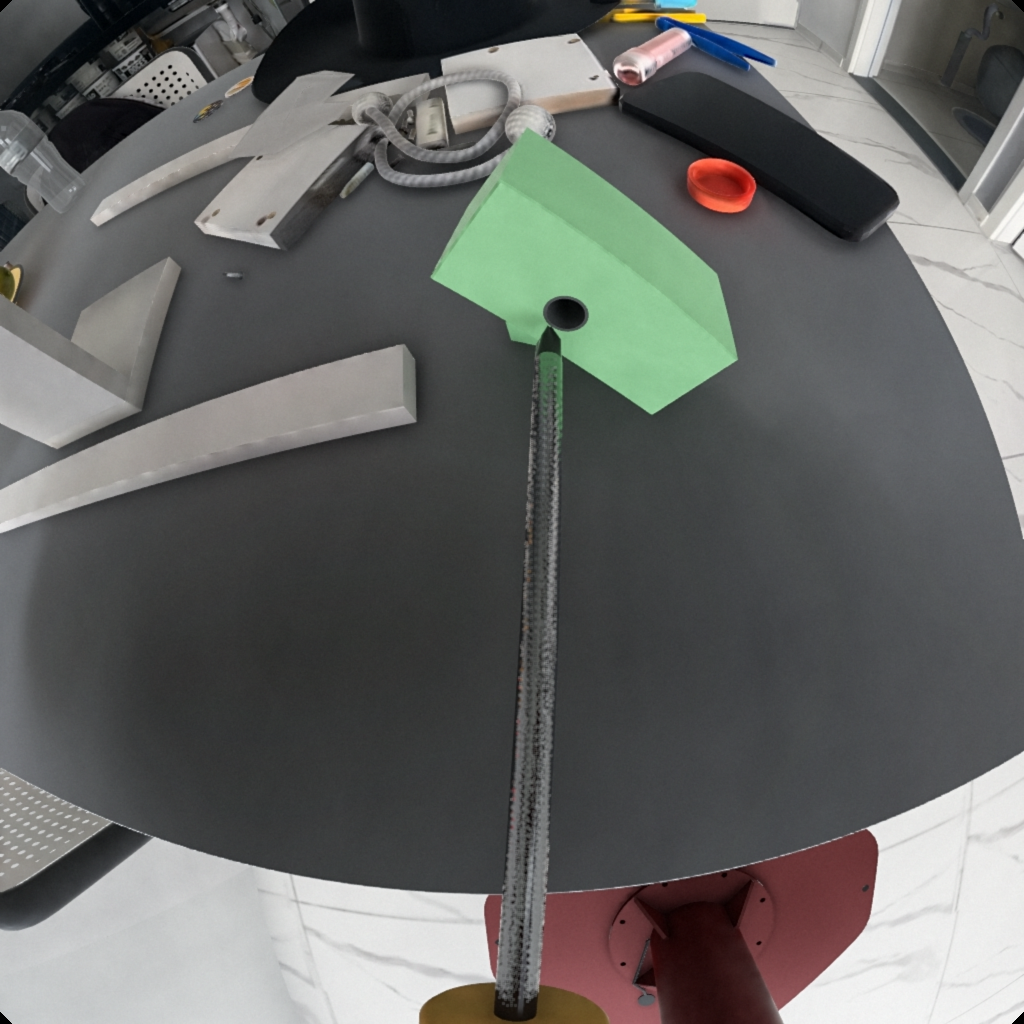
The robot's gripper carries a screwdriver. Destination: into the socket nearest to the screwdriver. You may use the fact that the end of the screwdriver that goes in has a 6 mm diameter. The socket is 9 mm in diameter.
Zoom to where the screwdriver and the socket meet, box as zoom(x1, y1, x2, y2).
zoom(490, 280, 620, 410)
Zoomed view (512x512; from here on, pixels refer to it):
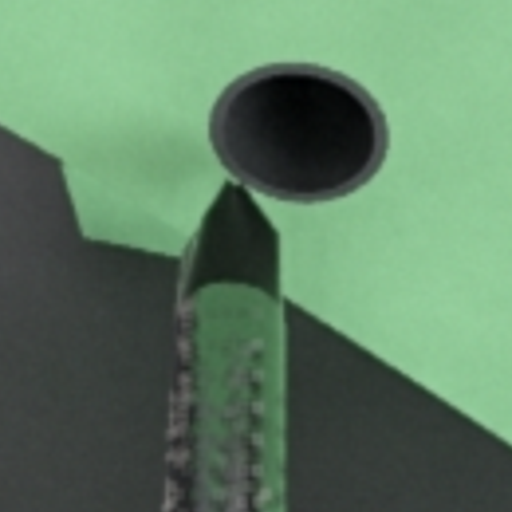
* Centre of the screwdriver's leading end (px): [231, 188]
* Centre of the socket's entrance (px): [298, 134]
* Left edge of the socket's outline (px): [222, 122]
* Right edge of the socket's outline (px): [374, 147]
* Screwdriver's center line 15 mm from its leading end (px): [227, 360]
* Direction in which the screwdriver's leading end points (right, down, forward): [0.06, -0.86, 0.50]
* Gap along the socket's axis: 3 mm
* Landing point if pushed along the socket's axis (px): [236, 160]
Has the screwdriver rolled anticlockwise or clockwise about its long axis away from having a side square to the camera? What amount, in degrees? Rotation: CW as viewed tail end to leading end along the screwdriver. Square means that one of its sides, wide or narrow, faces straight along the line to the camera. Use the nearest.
23° clockwise
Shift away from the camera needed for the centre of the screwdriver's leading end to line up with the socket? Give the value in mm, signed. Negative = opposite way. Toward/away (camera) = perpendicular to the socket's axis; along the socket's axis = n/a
-3
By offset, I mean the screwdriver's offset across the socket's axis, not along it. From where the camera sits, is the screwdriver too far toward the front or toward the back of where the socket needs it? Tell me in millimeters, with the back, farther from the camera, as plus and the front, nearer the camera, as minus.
+3 mm
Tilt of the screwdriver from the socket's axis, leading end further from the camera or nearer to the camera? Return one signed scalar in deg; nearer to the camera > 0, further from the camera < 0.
-1
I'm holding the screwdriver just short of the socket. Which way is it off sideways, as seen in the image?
Left.
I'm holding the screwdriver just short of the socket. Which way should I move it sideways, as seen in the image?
Right.
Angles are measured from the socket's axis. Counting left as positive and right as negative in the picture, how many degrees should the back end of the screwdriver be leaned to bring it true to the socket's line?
5°
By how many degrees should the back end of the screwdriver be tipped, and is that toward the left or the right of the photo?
5°, toward the left.
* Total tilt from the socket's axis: 5°
